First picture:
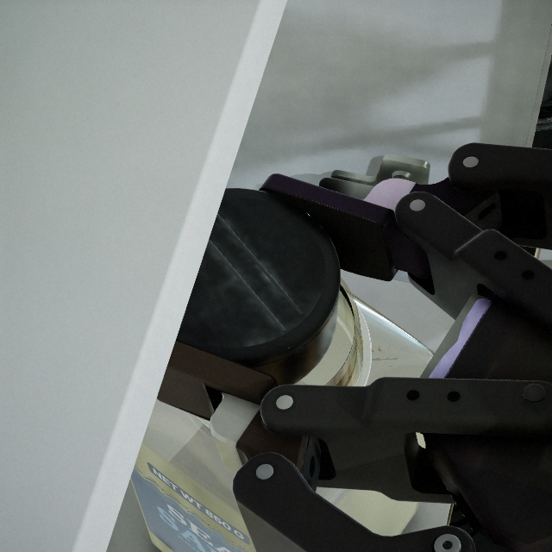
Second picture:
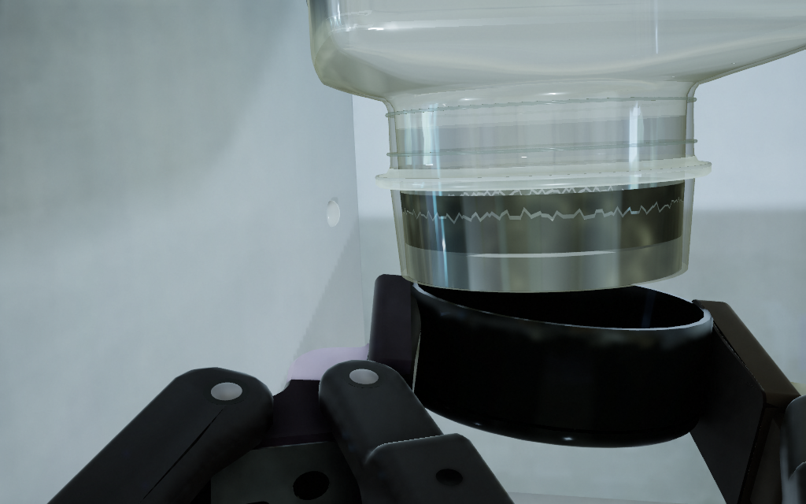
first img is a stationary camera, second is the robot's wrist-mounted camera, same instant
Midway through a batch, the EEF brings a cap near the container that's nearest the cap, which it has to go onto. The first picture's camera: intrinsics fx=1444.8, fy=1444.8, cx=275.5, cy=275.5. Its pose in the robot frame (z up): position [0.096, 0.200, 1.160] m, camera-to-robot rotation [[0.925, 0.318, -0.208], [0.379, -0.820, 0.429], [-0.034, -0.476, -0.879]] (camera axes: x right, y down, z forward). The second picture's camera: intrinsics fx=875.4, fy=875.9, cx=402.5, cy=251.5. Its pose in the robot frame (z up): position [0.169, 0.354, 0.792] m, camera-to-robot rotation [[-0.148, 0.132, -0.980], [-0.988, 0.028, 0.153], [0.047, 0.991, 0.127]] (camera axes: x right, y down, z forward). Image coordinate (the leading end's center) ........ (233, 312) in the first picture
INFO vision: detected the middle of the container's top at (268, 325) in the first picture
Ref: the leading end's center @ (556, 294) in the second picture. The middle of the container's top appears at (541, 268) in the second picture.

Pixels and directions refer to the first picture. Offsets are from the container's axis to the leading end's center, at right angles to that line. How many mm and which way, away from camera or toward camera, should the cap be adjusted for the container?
2 mm toward the camera.

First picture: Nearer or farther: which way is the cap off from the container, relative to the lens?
Farther

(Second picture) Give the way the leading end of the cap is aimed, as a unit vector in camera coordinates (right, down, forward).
[0.08, -0.99, -0.14]

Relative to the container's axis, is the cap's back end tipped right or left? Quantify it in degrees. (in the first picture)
3.7° right

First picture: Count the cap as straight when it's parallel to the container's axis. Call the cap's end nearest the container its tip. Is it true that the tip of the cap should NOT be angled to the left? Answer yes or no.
yes

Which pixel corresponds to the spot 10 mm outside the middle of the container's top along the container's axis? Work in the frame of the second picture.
(542, 324)

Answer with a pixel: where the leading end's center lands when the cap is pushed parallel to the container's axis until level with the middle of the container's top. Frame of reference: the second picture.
(556, 260)

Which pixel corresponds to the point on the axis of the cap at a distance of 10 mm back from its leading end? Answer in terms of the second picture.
(551, 347)

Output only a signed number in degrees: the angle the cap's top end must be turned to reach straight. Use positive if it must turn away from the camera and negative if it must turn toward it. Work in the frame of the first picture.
-6.6

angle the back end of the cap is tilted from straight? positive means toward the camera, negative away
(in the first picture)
-6.6°

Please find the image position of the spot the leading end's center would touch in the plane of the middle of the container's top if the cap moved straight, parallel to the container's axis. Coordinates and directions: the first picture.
(234, 323)

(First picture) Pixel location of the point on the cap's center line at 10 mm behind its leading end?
(232, 290)

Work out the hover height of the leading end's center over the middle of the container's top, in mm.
6
